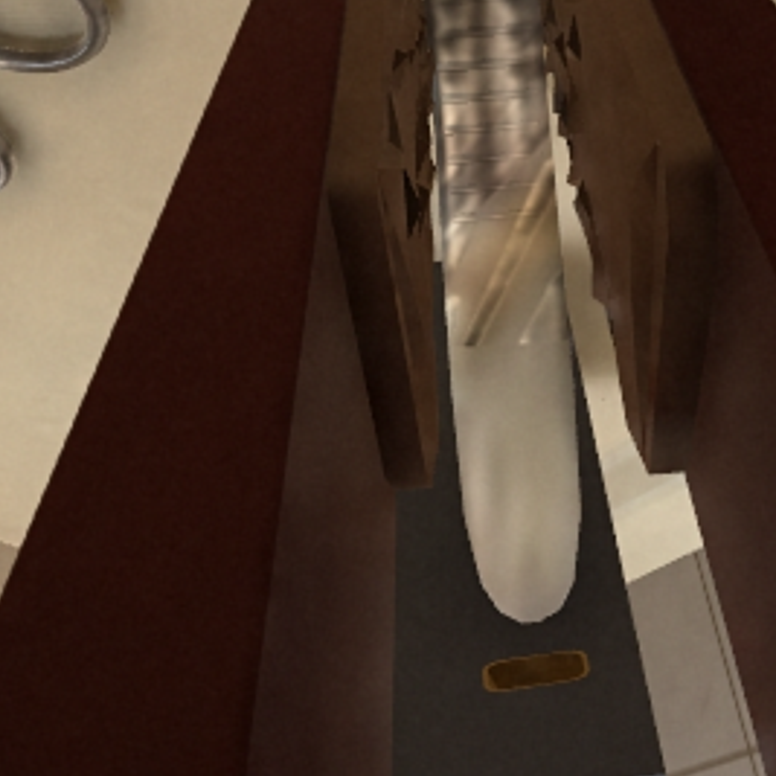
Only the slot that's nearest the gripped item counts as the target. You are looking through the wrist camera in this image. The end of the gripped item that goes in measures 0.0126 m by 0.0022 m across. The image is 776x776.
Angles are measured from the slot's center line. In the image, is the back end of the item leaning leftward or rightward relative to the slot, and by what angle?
Rightward, 6°
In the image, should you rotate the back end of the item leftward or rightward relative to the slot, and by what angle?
Leftward, 6°
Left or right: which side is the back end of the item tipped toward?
Right
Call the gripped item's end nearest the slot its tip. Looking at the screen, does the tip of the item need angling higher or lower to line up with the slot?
Higher
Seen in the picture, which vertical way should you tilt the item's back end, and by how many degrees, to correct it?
Down, 18°
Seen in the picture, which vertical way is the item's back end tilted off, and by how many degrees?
Up, 18°
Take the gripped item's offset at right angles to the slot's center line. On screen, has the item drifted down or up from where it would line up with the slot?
Down
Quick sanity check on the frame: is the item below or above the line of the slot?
Below
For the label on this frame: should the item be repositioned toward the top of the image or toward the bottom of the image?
Top
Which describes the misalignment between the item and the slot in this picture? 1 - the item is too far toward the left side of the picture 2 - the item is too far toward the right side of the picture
2
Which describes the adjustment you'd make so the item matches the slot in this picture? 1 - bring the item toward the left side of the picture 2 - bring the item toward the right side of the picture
1
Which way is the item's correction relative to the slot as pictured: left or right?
Left
